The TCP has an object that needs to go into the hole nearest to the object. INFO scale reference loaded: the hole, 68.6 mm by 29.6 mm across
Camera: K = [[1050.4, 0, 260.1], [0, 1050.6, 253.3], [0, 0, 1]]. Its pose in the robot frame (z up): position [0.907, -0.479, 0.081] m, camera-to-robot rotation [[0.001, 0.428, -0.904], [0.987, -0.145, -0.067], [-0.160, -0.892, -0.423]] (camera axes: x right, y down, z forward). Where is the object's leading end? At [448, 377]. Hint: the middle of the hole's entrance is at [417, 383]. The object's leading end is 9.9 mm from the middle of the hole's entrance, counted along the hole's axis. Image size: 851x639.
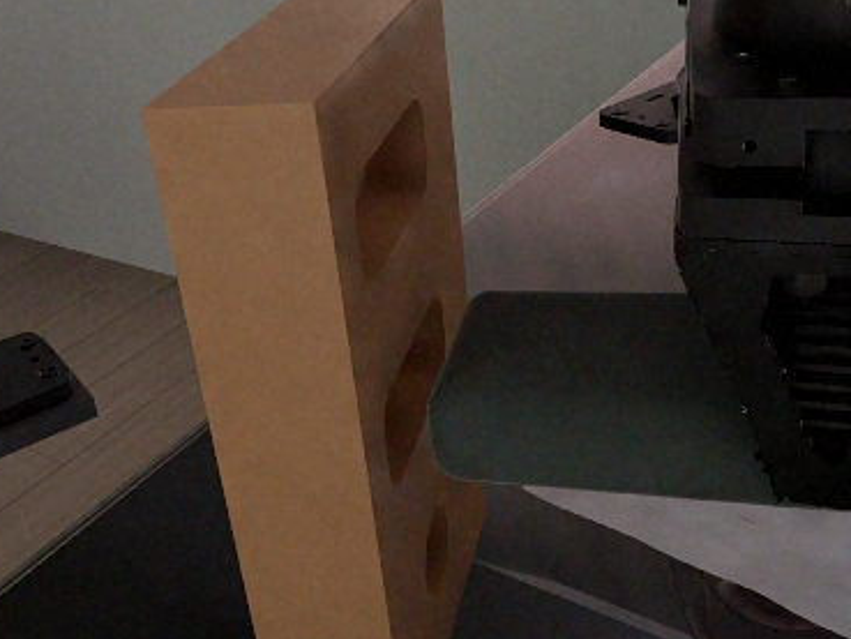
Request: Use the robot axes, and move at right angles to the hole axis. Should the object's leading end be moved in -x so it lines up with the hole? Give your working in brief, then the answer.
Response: Move down in the image ≈ 2.3 mm, along [0.52, -0.20, -0.83]
Move away from the camera ≈ 5.1 mm, along [-0.77, 0.30, -0.56]
x: 2.3 × 0.52 + 5.1 × -0.77 = -2.7 mm
Answer: Yes
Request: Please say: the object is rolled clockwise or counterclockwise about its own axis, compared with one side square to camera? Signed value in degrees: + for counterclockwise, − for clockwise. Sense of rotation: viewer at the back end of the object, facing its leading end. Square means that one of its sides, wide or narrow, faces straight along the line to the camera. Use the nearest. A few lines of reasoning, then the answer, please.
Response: Across its leading end, its midline runs from [444, 347] to [451, 407]
Square to the camera, that would run from [449, 342] to [447, 413]
So it's rolled about 33° counterclockwise
Answer: 33
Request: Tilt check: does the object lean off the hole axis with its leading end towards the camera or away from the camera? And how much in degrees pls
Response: 0 degrees
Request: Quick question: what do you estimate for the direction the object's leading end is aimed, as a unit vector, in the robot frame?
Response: [-0.36, -0.93, -0.02]
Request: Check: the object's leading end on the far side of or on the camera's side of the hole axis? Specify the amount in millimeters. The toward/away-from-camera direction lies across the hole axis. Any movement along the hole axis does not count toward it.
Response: Unclear from this view: somewhere between 8.0 mm to the camera's side and 4.0 mm to the far side. A closer look or another angle would help.
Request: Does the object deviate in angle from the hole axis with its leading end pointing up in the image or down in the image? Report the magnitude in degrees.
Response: 1 degree down
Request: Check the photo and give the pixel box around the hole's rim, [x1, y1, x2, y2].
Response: [380, 282, 447, 500]
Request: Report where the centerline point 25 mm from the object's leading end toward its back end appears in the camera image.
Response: [539, 381]
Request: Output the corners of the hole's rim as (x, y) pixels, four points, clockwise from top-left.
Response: [439, 282], [447, 363], [393, 500], [380, 409]
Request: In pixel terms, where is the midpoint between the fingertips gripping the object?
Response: [801, 416]
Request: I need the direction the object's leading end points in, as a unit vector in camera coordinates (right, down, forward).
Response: [-0.92, 0.00, 0.40]
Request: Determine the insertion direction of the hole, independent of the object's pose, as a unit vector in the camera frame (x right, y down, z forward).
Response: [-0.92, -0.02, 0.39]
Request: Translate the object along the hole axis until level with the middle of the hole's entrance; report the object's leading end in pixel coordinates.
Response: [413, 375]
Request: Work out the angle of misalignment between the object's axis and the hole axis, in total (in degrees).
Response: 1
